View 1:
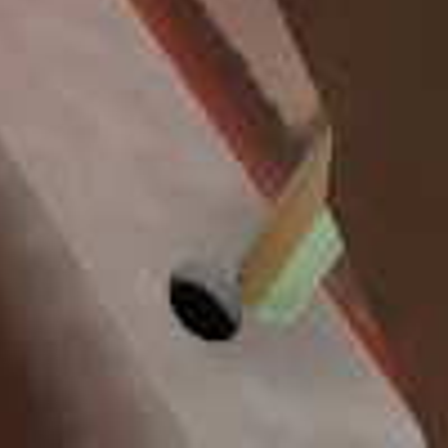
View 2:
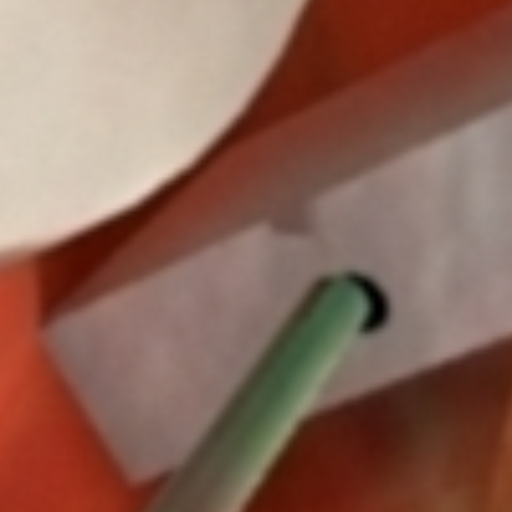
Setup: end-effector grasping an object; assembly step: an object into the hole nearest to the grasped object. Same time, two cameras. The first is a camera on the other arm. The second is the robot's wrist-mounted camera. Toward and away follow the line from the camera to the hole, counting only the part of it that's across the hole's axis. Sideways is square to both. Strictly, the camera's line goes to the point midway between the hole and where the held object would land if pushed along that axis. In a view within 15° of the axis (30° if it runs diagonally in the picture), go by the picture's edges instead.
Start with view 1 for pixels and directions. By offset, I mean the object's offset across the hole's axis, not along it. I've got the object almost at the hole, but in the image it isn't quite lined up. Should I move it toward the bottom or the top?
top

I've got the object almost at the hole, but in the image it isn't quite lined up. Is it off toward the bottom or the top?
bottom

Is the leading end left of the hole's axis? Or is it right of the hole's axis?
right

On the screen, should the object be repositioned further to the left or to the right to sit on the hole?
It should be repositioned further to the left.
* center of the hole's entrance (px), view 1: (205, 302)
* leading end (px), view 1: (267, 288)
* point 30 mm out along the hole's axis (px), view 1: (288, 183)
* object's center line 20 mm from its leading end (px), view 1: (316, 214)
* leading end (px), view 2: (337, 300)
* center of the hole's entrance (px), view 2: (357, 303)
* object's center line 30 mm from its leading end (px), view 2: (224, 465)
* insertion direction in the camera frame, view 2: [0.44, -0.28, 0.86]
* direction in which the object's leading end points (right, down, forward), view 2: [0.40, -0.33, 0.85]
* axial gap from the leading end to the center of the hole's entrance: 7.2 mm
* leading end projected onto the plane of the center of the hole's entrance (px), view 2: (362, 269)
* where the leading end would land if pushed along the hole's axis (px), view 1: (247, 316)

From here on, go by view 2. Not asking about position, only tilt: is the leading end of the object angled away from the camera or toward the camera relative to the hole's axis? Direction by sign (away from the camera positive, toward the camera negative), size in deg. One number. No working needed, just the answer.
-1
